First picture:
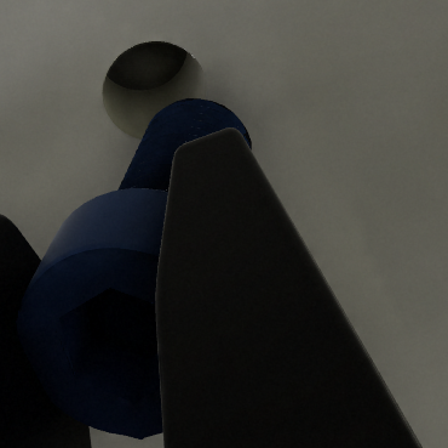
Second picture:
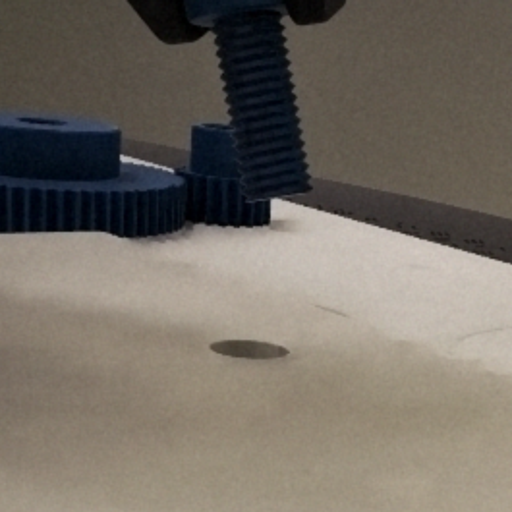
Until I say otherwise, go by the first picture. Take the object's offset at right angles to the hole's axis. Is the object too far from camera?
No
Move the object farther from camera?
Yes
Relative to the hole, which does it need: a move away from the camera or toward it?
away
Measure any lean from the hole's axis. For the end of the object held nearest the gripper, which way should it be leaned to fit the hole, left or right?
right
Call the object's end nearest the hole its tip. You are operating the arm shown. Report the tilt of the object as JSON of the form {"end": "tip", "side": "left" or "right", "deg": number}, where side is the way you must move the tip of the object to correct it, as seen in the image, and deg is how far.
{"end": "tip", "side": "left", "deg": 16}
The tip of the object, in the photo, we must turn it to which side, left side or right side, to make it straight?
left
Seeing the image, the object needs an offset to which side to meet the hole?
The left
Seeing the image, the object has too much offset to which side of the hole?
The right
